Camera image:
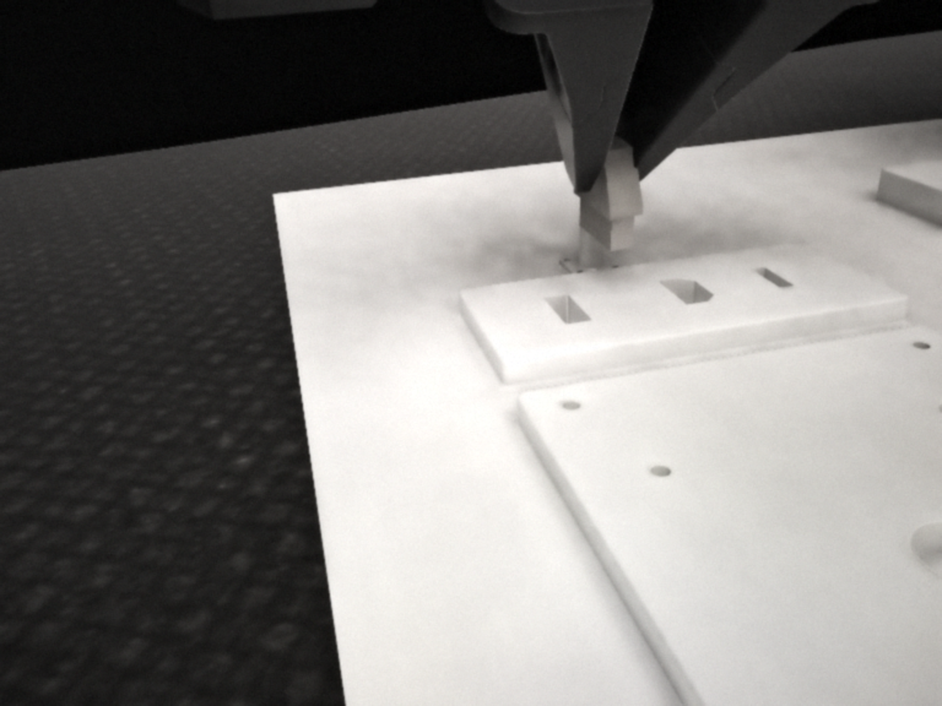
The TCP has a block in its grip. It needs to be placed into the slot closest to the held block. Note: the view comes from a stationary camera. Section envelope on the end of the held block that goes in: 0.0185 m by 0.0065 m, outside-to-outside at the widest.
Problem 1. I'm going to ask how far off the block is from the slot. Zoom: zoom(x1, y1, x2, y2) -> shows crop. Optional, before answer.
zoom(410, 60, 730, 380)
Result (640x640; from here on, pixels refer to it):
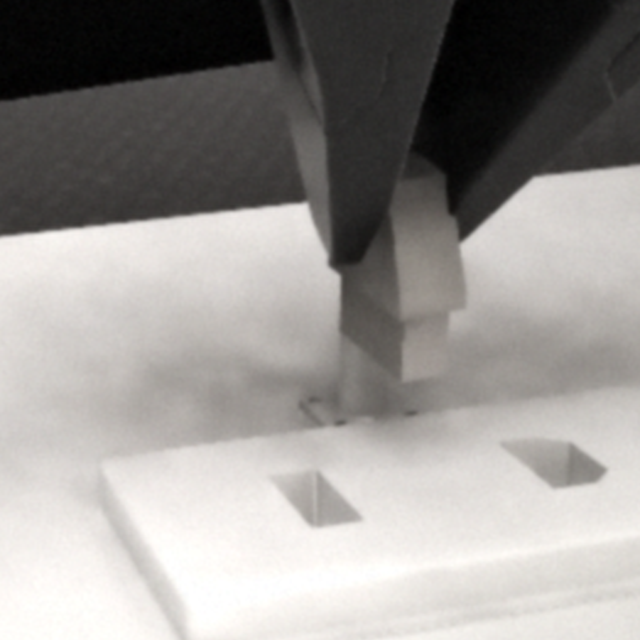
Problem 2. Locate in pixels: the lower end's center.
(390, 351)
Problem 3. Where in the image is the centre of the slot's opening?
(314, 496)
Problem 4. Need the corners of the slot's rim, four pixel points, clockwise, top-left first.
(266, 474), (316, 467), (365, 519), (312, 527)
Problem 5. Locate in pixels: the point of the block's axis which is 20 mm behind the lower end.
(398, 210)
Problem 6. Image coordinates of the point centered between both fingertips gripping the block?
(375, 243)
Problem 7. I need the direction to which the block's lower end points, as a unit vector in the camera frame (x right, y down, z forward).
[0.03, 0.85, 0.53]
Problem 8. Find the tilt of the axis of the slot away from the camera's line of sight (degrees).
66 degrees
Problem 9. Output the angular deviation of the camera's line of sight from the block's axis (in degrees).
66 degrees
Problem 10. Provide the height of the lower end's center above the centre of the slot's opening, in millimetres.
20 mm
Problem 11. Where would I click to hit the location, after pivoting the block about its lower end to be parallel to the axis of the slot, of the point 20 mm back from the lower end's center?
(393, 206)
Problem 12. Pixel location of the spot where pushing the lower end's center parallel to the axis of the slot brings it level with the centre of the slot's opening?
(387, 484)
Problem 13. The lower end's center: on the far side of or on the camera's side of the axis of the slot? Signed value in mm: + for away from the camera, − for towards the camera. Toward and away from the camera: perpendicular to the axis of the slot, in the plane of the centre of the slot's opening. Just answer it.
4
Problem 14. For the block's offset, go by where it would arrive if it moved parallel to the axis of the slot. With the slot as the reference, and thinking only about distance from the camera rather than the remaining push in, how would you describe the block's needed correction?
Closer to the camera
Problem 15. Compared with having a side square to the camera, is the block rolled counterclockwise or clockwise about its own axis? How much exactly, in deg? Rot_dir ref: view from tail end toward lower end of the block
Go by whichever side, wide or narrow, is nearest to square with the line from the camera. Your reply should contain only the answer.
counterclockwise, 29 degrees
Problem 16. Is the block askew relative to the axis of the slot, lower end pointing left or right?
left
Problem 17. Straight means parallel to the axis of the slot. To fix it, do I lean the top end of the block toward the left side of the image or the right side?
Left side
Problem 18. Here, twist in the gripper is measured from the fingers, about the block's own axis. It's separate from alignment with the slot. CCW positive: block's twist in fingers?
+7°
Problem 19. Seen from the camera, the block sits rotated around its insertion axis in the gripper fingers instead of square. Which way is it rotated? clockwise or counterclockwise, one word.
counterclockwise
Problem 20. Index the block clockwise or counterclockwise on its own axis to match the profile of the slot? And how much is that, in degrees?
clockwise, 6 degrees
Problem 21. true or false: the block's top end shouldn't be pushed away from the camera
false
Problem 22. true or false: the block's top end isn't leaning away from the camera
true
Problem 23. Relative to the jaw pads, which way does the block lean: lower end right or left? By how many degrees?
0 degrees
